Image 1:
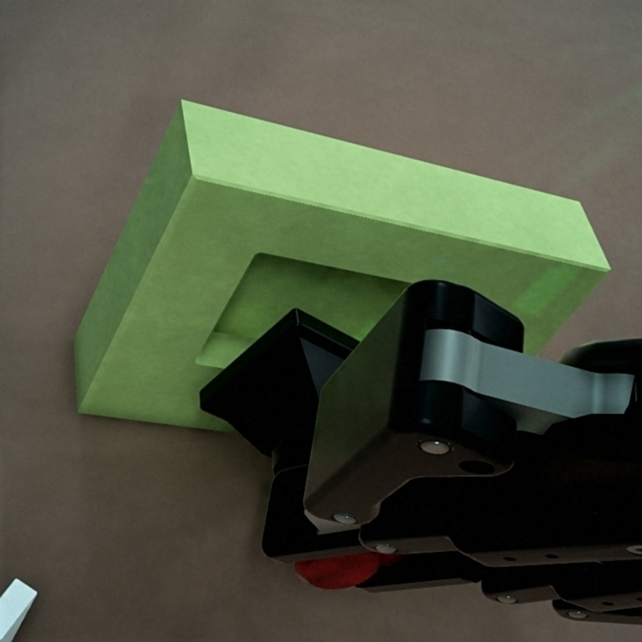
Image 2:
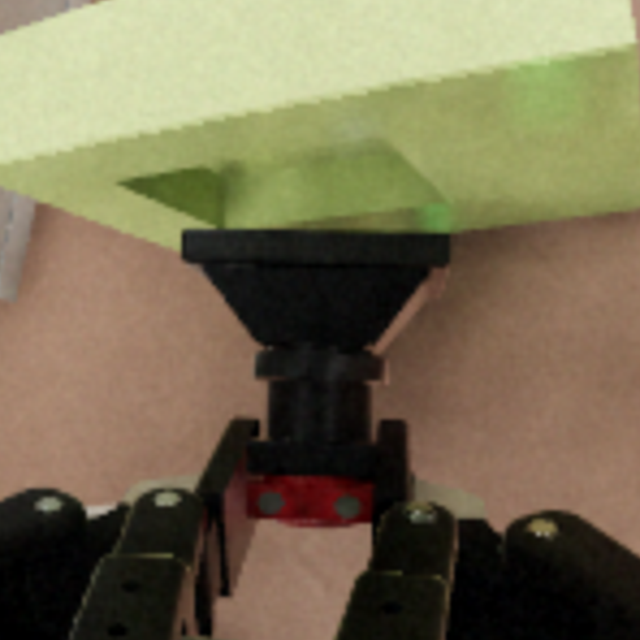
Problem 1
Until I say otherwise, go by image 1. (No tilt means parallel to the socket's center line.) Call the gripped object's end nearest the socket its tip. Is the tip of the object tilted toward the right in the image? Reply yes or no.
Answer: yes
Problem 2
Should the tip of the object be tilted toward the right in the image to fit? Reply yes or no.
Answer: no
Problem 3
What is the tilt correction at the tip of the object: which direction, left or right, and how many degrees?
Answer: Left, 2°
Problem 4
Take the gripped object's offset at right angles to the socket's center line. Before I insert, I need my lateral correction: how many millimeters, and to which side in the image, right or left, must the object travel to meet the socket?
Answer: 4 mm, right
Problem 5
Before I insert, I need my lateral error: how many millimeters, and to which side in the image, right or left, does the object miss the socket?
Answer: 4 mm, left
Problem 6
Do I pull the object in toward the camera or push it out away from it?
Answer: Pull it in toward the camera, 11 mm.
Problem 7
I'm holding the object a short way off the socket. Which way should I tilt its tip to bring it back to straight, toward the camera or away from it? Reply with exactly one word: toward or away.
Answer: toward
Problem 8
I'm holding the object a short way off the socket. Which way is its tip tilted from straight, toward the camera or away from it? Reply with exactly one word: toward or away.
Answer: away
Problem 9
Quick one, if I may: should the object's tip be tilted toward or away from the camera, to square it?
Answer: Toward
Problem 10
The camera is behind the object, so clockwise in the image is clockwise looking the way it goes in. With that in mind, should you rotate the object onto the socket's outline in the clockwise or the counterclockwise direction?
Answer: Rotate it in the counterclockwise direction.
